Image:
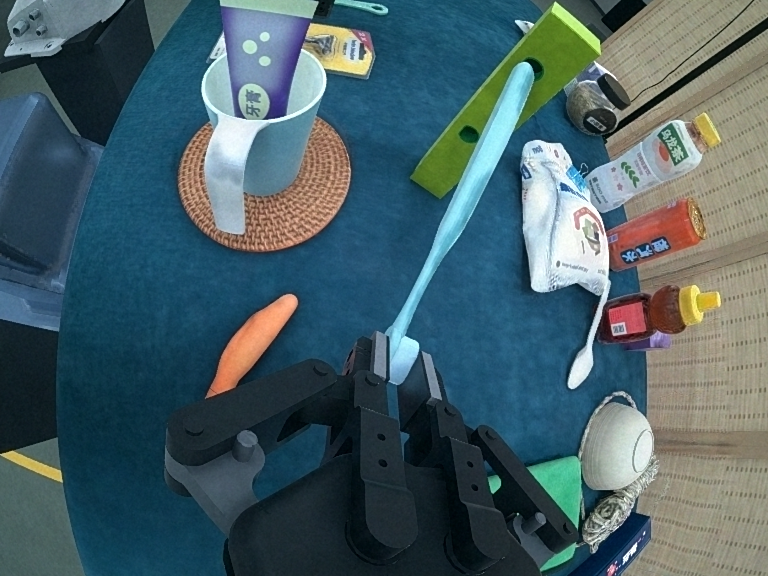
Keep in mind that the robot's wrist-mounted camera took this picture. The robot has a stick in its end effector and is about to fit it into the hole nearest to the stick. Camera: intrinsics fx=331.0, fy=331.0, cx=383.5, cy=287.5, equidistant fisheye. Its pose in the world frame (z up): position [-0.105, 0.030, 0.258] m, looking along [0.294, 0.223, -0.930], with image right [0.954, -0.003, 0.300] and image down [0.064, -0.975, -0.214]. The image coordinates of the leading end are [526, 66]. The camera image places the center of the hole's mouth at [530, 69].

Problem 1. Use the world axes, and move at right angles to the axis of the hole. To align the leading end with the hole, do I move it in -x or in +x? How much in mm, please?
+x, 4 mm
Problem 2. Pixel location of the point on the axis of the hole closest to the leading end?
[526, 78]
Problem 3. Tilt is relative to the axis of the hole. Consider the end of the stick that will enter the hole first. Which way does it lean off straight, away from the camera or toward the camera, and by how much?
Toward the camera, 23°
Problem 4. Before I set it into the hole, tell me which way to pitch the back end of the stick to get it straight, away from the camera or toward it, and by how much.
Toward the camera by 23°
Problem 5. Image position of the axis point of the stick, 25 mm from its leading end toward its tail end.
[513, 95]
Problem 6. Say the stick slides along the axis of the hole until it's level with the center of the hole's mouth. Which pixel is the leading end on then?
[529, 58]
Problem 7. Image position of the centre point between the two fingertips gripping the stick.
[393, 365]
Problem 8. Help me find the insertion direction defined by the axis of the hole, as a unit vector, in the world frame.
[0.48, 0.88, 0.00]
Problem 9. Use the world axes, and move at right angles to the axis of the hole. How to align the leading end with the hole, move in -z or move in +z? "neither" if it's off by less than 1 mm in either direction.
-z
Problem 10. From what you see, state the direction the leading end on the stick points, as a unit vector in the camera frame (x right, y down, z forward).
[0.45, -0.89, -0.05]
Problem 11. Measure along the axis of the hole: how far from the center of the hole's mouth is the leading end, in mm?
14 mm
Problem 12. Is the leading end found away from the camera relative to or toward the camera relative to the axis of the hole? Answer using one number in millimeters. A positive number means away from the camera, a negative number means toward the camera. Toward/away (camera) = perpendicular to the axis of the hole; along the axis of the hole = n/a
-7
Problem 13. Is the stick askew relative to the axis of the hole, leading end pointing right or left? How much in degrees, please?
right, 1°
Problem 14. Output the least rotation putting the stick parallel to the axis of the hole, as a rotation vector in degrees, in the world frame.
[-19, 11, -6]
